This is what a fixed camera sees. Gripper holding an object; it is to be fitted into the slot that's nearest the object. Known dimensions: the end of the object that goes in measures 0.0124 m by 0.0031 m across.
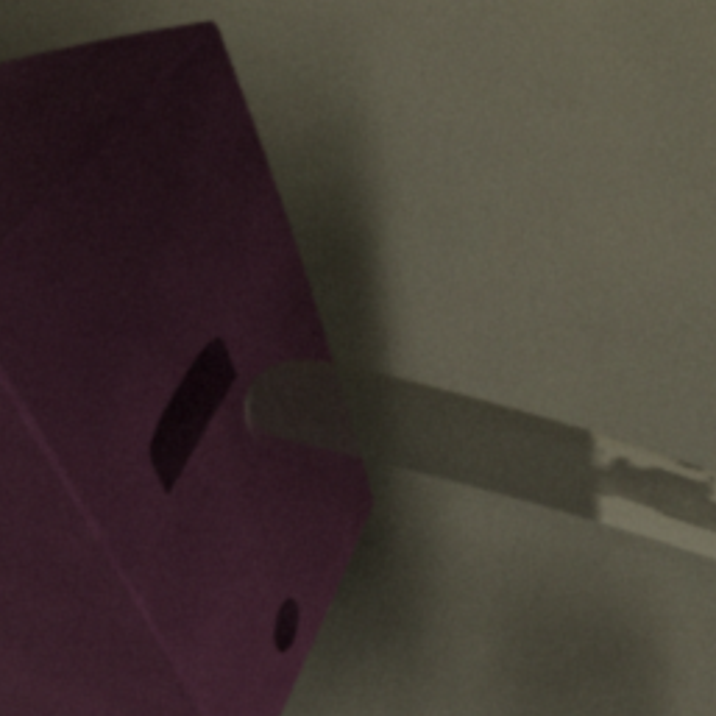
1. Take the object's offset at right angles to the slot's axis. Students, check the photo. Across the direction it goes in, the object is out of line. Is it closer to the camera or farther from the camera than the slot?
Farther
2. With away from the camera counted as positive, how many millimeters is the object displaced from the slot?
6.2 mm
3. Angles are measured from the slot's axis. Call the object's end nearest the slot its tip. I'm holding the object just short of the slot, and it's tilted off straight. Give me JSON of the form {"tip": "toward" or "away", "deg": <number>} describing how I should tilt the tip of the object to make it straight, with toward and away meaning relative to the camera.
{"tip": "away", "deg": 7.6}
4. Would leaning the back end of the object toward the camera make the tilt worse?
No
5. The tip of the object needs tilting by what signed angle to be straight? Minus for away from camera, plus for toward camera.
-7.6°
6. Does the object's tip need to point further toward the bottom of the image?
Yes
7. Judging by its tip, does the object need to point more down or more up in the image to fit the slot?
down
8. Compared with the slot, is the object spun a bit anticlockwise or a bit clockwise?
clockwise
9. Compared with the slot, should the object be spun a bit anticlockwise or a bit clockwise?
anticlockwise
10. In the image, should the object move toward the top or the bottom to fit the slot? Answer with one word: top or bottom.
bottom
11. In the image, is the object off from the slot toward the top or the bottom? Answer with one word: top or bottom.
top
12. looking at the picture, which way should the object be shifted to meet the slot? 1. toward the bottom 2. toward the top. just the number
1
